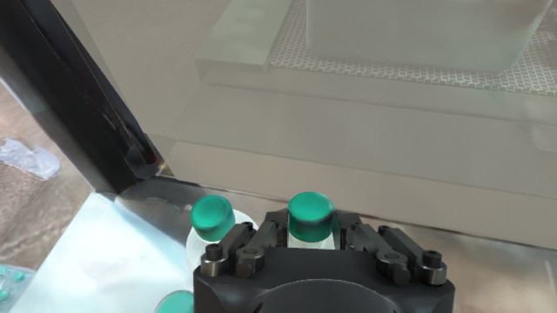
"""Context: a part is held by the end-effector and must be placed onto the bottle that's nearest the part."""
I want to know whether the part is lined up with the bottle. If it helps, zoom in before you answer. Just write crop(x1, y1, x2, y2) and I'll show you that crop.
crop(270, 180, 370, 280)
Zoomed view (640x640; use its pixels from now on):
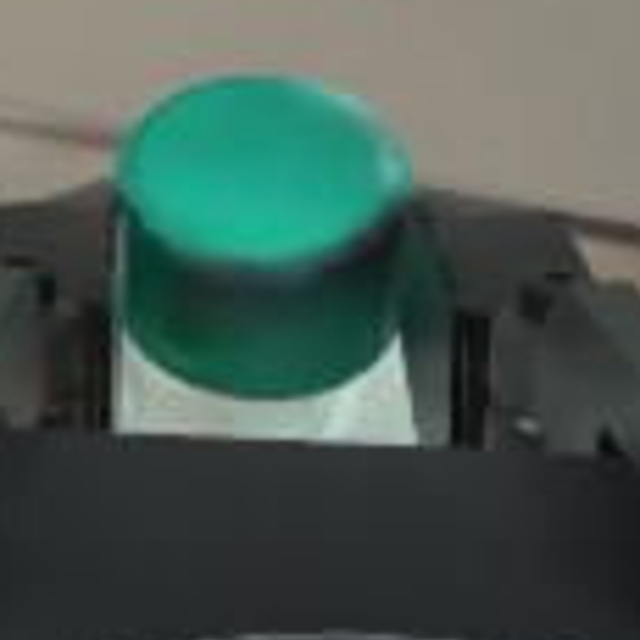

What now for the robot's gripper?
Tilt the part's rear end 15° to the near side, pivoting on its lower end. Shift the part 3.7 mm left and 2.4 mm to the far side. Then slide it straight on.

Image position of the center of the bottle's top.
(221, 294)

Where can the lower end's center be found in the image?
(257, 288)

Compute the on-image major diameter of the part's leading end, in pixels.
296

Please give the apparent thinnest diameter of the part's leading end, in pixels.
217

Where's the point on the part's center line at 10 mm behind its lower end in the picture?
(261, 220)

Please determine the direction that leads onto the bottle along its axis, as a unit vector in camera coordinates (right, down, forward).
[0.05, 0.63, 0.77]

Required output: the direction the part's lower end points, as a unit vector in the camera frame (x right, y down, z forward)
[0.01, 0.81, 0.58]

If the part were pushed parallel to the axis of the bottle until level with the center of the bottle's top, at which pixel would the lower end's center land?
(256, 316)
